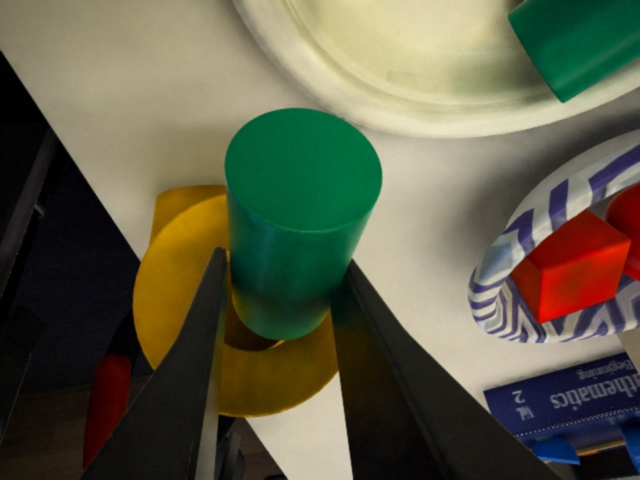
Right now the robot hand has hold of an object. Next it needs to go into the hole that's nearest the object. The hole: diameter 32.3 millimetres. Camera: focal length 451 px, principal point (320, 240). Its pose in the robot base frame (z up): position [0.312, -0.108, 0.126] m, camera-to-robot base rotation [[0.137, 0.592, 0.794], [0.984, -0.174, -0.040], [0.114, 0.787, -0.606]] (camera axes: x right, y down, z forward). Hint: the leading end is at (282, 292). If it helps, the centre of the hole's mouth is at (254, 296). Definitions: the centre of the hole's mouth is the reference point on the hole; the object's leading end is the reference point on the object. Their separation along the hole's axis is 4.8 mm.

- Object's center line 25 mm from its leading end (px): (289, 253)
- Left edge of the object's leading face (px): (231, 292)
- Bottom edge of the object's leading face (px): (281, 341)
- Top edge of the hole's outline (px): (256, 245)
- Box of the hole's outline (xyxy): [199, 245, 306, 351]
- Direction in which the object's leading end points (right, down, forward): [-0.14, 0.50, 0.86]
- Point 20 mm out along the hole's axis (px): (265, 283)
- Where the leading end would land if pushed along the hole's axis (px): (279, 295)
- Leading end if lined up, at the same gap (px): (256, 293)
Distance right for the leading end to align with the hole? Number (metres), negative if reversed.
-0.0075
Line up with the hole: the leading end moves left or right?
Left
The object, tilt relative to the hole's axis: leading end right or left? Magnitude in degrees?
7° right
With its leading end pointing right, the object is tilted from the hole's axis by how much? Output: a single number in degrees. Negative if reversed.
7
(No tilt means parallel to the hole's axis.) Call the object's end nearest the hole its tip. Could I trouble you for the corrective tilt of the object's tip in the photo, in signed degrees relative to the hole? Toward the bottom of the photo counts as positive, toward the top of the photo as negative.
-13°
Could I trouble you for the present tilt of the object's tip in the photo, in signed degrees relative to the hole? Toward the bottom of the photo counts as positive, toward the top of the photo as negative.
+13°
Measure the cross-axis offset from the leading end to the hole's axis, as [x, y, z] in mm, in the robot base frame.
[-2.7, -7.0, 0.5]
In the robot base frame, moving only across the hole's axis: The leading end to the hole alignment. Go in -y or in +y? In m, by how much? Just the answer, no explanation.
0.0070 m -y
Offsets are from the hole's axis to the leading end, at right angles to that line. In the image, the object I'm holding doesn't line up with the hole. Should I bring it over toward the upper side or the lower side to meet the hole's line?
lower
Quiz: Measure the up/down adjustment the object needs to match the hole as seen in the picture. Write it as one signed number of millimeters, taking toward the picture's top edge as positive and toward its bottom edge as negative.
-0.7 mm
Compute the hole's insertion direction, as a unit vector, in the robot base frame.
[0.86, -0.36, -0.37]
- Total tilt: 15°
